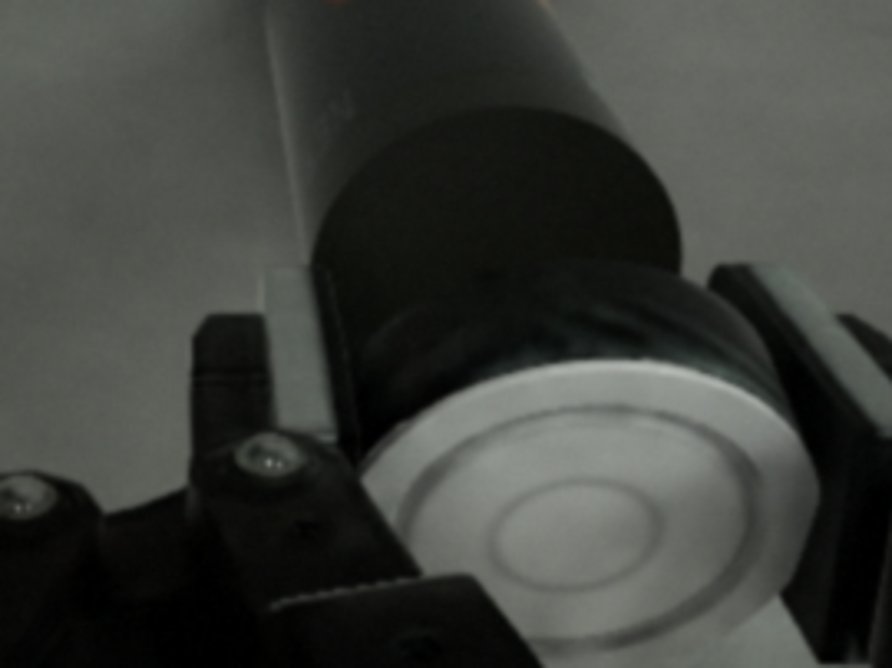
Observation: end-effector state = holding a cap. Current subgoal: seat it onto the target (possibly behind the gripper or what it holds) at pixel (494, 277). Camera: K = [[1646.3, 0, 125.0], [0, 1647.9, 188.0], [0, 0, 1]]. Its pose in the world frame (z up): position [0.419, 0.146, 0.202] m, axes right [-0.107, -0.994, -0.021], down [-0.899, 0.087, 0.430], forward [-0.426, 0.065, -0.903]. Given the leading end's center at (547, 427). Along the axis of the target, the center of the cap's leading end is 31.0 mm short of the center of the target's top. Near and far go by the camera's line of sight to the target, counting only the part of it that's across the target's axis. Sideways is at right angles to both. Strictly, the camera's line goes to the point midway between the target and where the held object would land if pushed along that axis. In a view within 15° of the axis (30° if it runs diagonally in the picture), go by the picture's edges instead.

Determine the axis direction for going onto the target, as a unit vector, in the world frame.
[0.00, 0.00, -1.00]
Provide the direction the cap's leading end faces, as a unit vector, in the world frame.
[0.21, -0.02, -0.98]
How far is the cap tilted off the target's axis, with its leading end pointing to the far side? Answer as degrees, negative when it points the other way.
-11
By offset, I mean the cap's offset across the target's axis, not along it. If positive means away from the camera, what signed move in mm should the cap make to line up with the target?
+2 mm
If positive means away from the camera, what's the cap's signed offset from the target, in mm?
-2 mm
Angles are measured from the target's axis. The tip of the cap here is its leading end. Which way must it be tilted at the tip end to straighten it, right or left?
left
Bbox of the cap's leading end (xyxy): [326, 258, 776, 571]
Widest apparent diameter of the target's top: 376 px
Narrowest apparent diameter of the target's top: 321 px
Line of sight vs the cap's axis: 47°
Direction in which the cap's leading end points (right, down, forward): [0.02, -0.61, 0.79]
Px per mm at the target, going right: 9.4
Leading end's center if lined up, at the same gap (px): (556, 440)
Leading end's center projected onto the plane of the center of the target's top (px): (486, 266)
